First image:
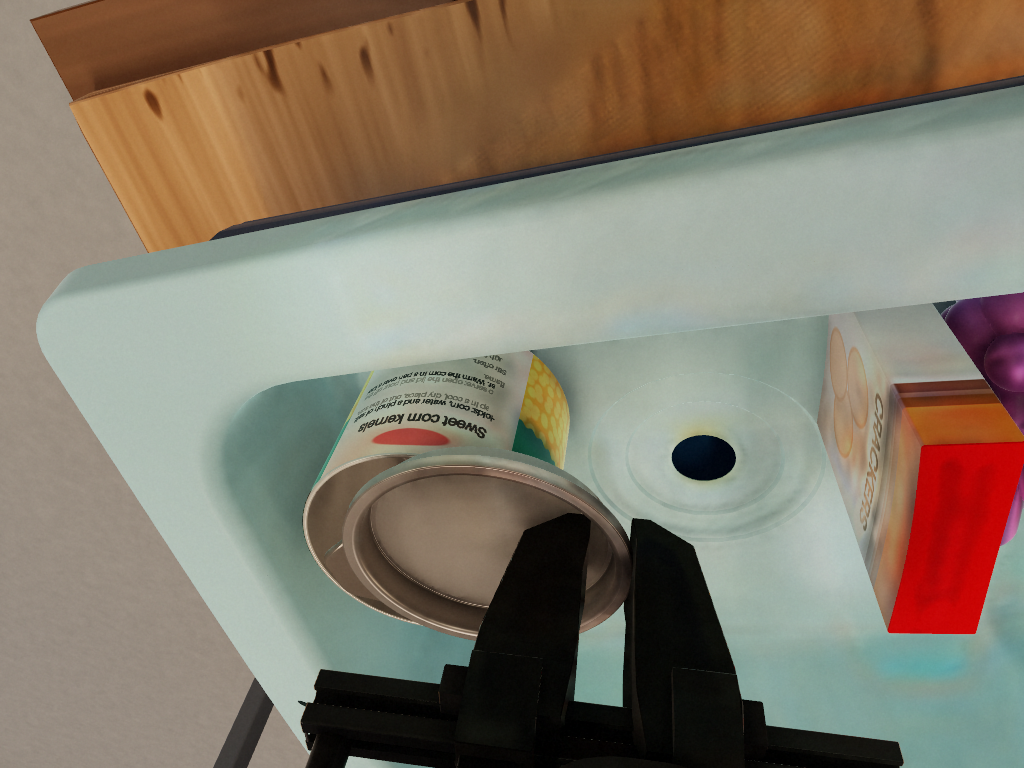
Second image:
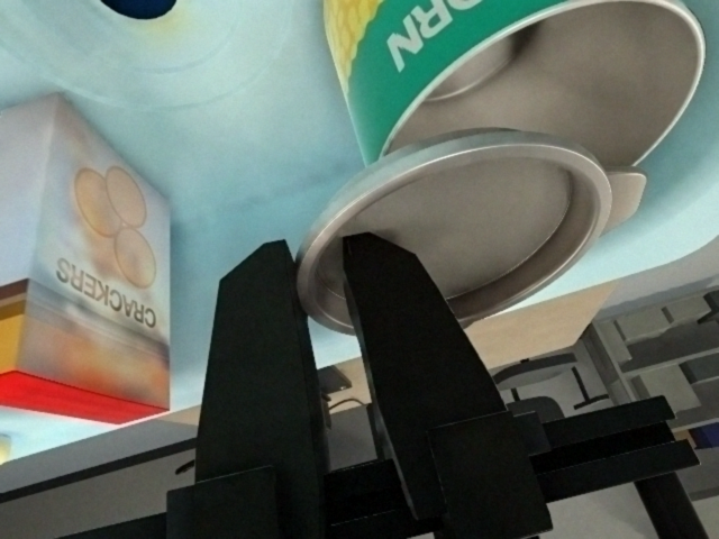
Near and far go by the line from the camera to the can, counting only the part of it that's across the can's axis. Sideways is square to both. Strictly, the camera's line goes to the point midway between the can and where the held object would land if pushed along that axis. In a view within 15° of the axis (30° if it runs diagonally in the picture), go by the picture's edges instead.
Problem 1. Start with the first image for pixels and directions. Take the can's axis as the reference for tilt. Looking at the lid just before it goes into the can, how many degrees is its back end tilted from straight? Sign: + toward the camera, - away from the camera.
-5°
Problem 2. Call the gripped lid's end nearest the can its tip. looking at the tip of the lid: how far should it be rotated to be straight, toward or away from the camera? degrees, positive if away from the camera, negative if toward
+5°
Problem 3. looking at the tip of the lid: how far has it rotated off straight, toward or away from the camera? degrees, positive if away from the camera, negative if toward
-5°
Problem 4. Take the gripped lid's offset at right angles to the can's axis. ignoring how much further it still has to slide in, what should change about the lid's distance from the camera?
make it farther
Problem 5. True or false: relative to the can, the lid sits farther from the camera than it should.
False
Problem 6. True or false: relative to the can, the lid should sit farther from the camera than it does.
True
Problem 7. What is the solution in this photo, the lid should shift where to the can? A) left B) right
A
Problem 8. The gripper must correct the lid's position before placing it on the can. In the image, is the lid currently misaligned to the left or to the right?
To the right
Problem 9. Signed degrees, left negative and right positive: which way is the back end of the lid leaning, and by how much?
+2°
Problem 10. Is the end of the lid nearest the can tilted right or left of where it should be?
left
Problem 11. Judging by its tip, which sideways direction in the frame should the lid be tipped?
Right
